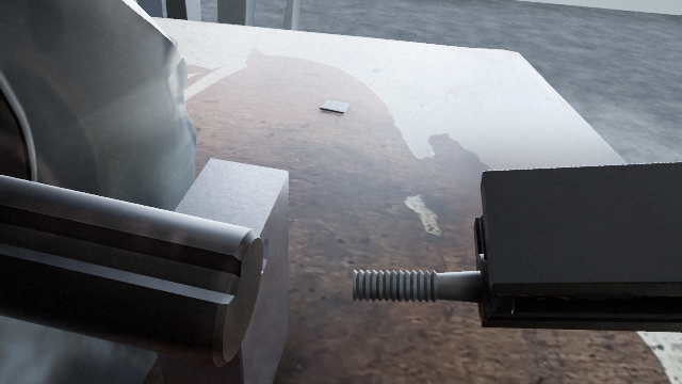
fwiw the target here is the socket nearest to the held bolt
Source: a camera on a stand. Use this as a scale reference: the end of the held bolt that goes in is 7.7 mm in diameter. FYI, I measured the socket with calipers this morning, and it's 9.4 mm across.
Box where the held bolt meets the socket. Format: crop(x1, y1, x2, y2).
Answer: crop(170, 24, 530, 384)
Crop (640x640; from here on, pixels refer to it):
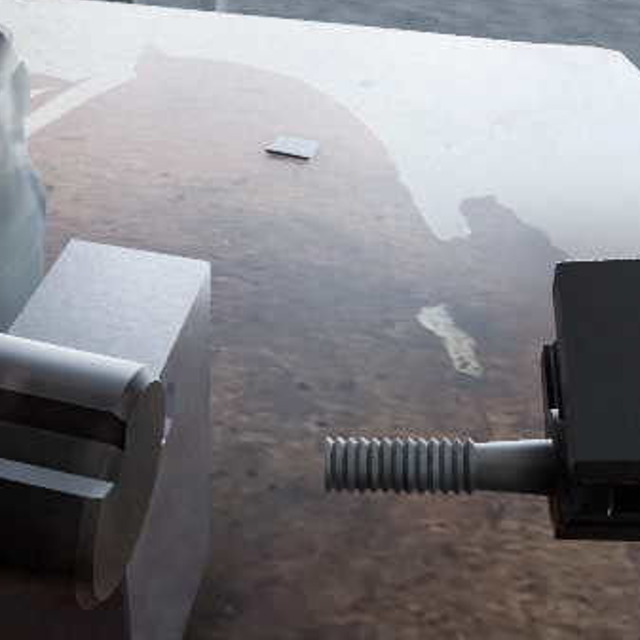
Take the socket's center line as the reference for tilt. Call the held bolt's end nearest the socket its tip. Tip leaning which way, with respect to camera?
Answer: Away from the camera.
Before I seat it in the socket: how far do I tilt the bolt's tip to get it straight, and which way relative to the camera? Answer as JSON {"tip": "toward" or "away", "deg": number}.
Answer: {"tip": "toward", "deg": 4.4}
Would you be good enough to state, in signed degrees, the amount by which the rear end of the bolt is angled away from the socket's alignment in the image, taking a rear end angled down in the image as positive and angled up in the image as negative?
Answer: -9.8°
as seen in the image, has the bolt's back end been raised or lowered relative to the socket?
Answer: it's been raised.
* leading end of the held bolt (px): [327, 465]
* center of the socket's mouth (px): [165, 414]
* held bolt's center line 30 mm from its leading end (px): [551, 467]
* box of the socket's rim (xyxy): [155, 381, 175, 447]
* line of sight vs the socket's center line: 76.9°
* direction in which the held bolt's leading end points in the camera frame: [-0.99, 0.02, 0.15]
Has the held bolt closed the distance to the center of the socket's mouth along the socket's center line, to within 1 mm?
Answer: no
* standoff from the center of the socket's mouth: 24.0 mm
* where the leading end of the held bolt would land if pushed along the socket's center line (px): [159, 433]
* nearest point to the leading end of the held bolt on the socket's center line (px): [331, 444]
